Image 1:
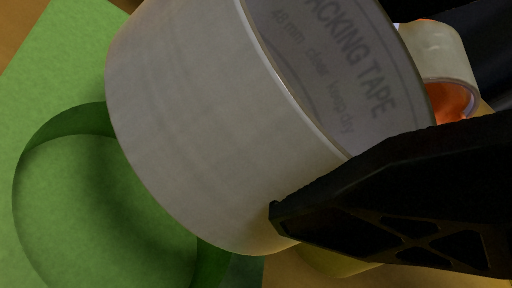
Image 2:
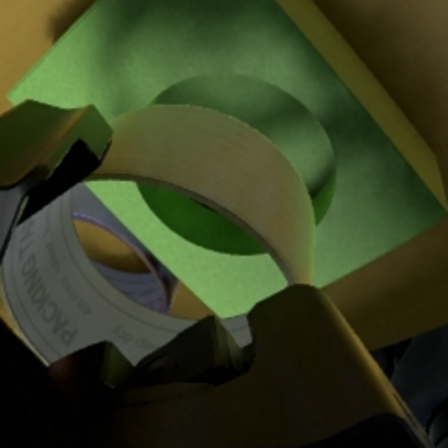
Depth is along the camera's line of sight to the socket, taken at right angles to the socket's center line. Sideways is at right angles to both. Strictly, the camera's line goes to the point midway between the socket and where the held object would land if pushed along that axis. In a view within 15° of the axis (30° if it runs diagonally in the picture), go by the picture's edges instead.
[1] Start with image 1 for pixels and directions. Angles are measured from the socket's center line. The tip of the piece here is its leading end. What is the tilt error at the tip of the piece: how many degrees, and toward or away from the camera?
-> 4° toward the camera
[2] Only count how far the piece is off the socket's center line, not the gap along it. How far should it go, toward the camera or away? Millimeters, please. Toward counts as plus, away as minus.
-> +8.5 mm
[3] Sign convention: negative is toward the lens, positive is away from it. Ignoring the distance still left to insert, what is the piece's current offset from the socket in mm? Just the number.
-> 8.5
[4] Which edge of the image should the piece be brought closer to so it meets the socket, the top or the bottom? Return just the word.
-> bottom
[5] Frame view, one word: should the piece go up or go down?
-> down
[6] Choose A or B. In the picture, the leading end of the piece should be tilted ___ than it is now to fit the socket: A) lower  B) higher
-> A
